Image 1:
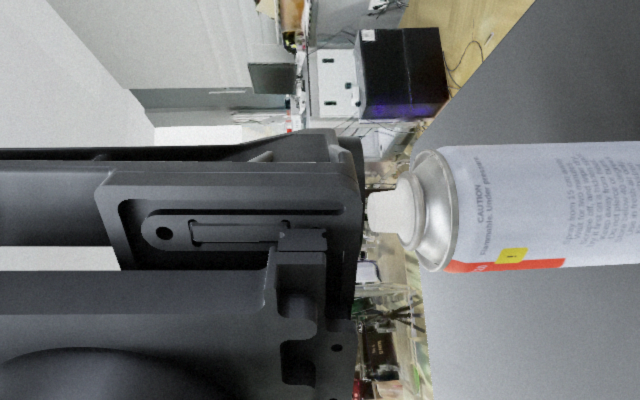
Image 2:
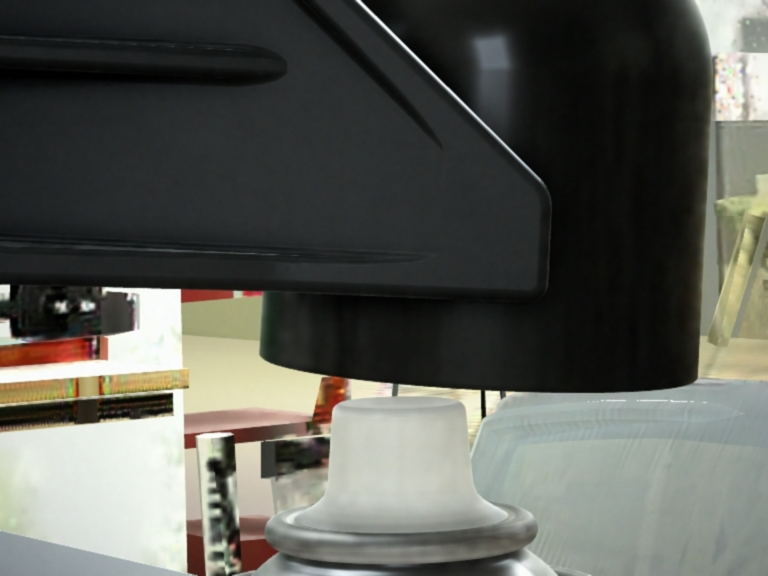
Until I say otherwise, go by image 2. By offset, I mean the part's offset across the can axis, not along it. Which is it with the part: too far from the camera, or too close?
Too close to the camera, 2.2 mm.
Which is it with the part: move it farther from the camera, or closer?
Move it farther from the camera, 2.2 mm.
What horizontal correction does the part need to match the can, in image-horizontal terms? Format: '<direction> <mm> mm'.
left 9.6 mm
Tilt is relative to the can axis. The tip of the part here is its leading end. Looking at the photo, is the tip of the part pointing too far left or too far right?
It's pointing too far left.
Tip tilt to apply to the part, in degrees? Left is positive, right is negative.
-4.0°
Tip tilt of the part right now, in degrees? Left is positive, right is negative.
+4.0°
